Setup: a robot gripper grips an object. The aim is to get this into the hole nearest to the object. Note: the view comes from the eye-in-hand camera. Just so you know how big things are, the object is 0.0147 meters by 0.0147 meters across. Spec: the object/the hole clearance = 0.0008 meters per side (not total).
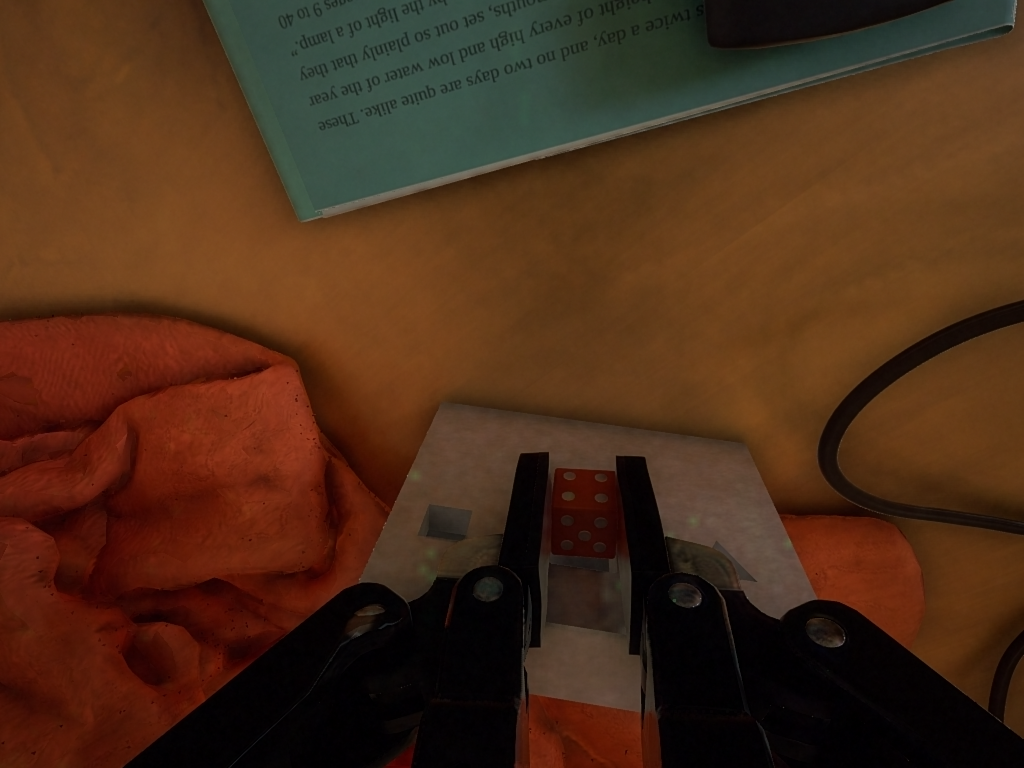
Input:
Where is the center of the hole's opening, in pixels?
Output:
(582, 543)
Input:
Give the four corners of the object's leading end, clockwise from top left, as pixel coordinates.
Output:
(554, 513), (613, 516), (615, 561), (550, 556)
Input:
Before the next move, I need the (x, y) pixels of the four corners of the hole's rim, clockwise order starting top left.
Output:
(551, 516), (614, 525), (617, 573), (548, 563)
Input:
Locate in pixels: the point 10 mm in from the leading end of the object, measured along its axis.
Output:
(584, 503)
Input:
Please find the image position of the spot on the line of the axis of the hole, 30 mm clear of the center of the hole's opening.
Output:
(603, 442)
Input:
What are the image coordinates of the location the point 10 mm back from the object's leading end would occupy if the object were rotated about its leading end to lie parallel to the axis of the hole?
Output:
(590, 503)
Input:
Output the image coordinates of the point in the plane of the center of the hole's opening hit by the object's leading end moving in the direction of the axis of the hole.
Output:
(581, 547)
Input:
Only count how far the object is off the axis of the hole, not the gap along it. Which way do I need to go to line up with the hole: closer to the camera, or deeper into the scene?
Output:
Deeper into the scene.
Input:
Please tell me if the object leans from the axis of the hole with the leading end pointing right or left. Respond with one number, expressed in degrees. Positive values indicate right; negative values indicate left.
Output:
7.2
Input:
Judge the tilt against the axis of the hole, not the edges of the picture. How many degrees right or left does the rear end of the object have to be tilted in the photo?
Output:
7.2° right.
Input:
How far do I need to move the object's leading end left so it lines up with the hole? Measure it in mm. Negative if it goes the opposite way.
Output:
0
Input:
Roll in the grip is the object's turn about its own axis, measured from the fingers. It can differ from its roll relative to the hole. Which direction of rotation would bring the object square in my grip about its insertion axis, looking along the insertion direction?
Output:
Counterclockwise
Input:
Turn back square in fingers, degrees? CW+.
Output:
-2.1°
